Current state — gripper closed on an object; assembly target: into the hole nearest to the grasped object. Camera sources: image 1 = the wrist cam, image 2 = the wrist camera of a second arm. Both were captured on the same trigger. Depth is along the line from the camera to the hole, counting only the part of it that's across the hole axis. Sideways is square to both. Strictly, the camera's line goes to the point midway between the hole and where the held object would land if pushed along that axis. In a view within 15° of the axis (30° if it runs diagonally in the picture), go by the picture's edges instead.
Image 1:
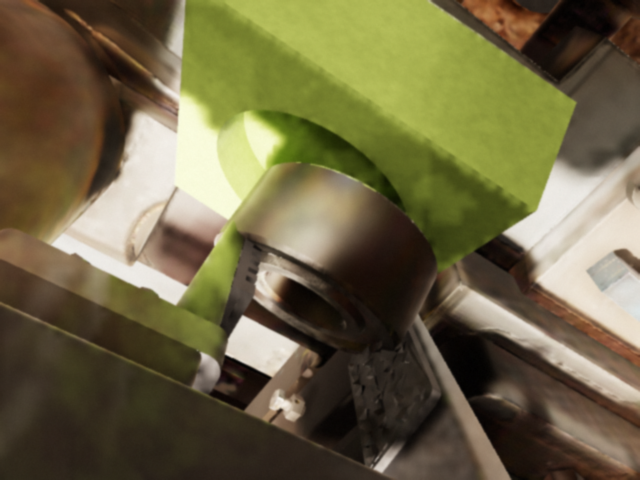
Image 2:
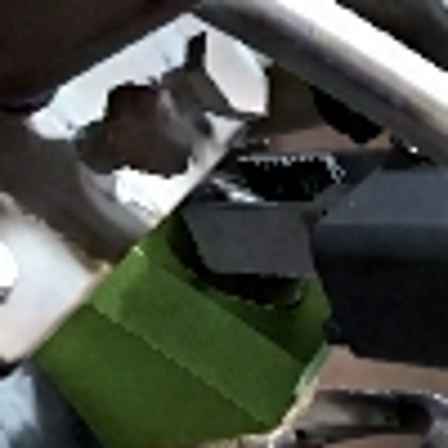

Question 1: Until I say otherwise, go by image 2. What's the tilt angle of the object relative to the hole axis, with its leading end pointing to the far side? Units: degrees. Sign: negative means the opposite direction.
-1

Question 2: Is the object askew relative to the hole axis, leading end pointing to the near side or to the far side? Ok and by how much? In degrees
near side, 1 degree

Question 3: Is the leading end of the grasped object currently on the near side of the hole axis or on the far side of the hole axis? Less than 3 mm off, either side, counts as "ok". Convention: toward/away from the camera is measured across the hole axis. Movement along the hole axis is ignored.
near side

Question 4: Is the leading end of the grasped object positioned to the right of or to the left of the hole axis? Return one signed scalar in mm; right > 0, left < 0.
-0.6

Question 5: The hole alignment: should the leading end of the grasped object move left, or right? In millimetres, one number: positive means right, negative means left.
0.6

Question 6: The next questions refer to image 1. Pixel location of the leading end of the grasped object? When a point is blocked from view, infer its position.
(345, 231)

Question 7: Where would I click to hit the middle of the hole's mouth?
(308, 197)

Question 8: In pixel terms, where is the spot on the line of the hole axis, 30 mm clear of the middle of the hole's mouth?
(245, 291)

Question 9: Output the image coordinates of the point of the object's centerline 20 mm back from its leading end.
(305, 295)

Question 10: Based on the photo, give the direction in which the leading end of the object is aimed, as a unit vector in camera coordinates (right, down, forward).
[0.50, -0.77, 0.40]

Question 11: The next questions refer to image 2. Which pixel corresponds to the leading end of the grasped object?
(232, 261)

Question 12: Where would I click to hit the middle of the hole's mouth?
(237, 252)

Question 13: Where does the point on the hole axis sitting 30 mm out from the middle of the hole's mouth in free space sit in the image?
(263, 190)

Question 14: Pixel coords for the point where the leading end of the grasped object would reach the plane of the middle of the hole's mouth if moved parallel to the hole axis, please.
(230, 267)

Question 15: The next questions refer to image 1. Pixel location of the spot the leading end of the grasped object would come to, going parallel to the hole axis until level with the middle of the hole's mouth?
(350, 222)
